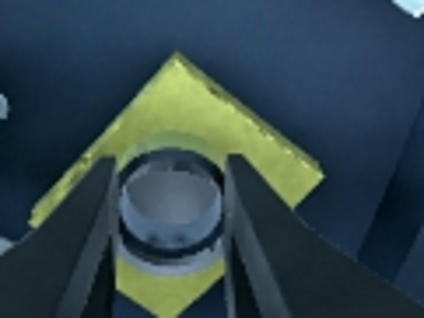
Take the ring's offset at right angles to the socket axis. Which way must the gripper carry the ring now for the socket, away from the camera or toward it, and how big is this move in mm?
Away from the camera, 11.9 mm.
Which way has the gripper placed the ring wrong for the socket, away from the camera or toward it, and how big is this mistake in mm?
Toward the camera, 11.9 mm.
